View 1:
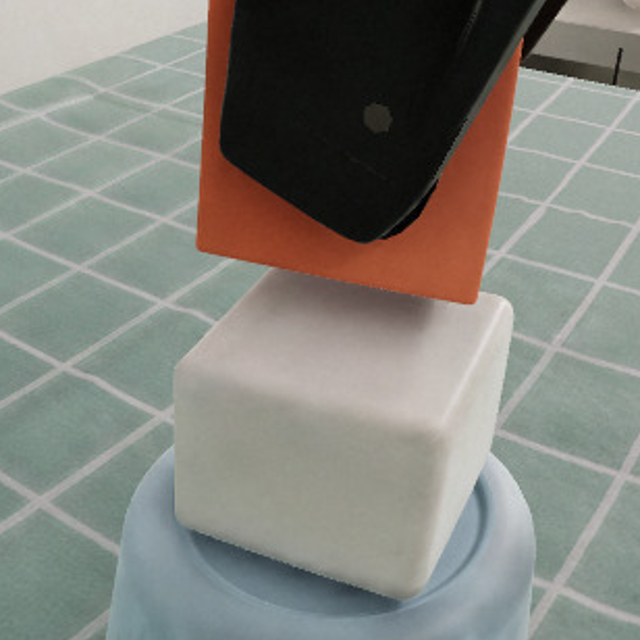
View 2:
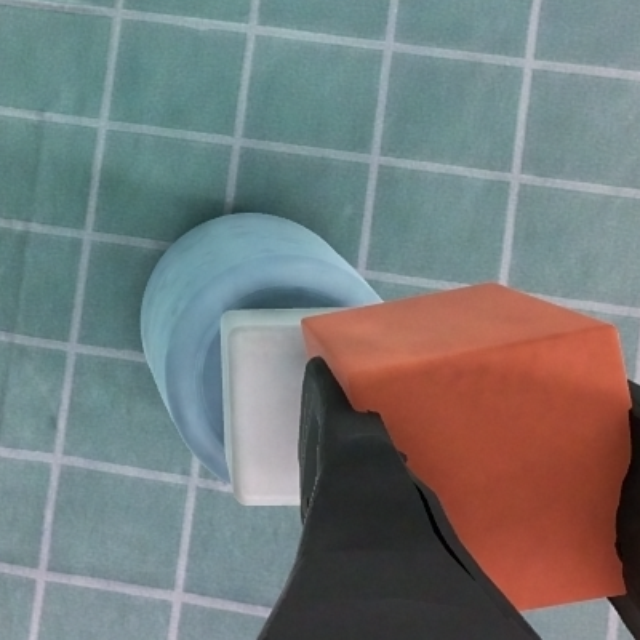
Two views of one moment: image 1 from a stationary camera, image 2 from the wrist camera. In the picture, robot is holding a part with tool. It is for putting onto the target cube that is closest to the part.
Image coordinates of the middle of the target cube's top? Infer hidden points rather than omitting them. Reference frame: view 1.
x=355, y=328
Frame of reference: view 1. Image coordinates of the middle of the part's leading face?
x=359, y=217
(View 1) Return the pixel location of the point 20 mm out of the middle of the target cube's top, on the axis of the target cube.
x=365, y=179
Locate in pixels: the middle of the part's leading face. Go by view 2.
x=414, y=394
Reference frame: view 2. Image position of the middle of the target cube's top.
x=320, y=417
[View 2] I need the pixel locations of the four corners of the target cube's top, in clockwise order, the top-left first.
x=230, y=330, x=403, y=327, x=412, y=506, x=237, y=507
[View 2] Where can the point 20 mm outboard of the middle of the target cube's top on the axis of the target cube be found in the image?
x=345, y=453
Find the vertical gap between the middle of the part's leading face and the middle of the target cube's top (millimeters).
6.7 mm
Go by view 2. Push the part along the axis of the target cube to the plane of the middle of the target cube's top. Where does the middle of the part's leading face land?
x=402, y=385
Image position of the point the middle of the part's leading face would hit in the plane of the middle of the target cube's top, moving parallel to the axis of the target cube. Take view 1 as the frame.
x=356, y=261
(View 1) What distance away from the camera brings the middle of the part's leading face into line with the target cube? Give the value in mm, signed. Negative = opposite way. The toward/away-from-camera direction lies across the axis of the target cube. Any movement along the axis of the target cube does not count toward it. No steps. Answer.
-16.6
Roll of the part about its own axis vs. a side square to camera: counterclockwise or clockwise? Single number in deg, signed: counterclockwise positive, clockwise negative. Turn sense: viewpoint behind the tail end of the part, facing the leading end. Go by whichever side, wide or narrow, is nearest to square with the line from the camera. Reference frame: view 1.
-7
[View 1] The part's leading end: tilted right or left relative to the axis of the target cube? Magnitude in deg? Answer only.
left, 4°
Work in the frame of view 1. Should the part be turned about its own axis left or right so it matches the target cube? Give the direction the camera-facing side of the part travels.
left
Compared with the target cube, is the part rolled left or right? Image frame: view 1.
right
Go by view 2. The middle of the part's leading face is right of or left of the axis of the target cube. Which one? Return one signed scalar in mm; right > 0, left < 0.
15.4
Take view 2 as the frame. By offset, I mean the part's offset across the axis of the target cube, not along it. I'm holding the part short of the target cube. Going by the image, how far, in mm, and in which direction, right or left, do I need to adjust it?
15.4 mm, left
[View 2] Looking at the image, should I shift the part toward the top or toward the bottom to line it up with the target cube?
Shift it toward the bottom of the image.
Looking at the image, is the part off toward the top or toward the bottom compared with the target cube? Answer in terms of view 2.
It's off toward the top of the image.
